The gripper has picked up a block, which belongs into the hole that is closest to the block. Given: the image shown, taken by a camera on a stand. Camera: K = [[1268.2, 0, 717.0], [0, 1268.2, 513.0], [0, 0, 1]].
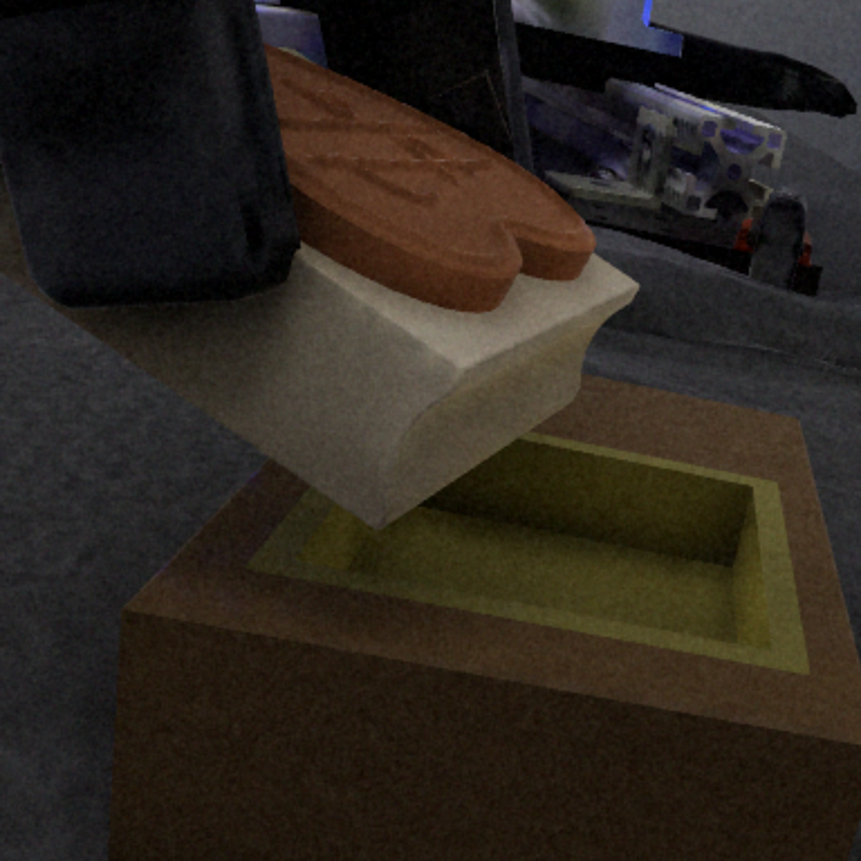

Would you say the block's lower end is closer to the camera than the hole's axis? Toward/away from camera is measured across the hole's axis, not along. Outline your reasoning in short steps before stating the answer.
Lower end at (294, 322), hole at (561, 516)
Gap along the axis ≈ 22.4 mm
Pushed straight in, it lands at (275, 514)
Its miss has a component of 37.2 px closer to the camera
Scale that way ≈ 3.32 px/mm
Offset = 37.2 / 3.32 = 11.2 mm
Final answer: yes

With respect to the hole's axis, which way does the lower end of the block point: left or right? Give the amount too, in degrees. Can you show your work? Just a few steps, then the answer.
Lower end at (294, 322)
20 mm back along its center line: (372, 157)
If it were straight, that would be at (313, 130)
The difference has a component of 64.5 px right
At about 10.49 px/mm, that's 64.5 / 10.49 = 6.1 mm
Its back end leans asin(6.1 / 20) = 18° that way, so its lower end points left
Final answer: left, 18°

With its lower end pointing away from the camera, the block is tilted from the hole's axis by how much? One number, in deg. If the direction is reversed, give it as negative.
+7

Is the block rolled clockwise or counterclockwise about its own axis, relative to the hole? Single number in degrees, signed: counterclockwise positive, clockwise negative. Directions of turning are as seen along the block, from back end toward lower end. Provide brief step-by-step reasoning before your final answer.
Across its lower end, its midline runs from (98, 188) to (491, 457)
Matched to the hole, that would run from (63, 196) to (507, 438)
So it's rolled about 14° clockwise
Final answer: -14

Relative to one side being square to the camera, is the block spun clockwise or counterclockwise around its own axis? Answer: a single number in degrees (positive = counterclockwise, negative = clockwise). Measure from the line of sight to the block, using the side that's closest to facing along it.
-23

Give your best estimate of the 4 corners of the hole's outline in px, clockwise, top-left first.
(401, 415), (752, 486), (771, 650), (294, 560)

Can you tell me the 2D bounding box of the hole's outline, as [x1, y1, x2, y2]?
[294, 415, 771, 650]

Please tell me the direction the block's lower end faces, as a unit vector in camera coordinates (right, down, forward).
[-0.52, 0.77, 0.38]

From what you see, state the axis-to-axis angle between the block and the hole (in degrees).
19°
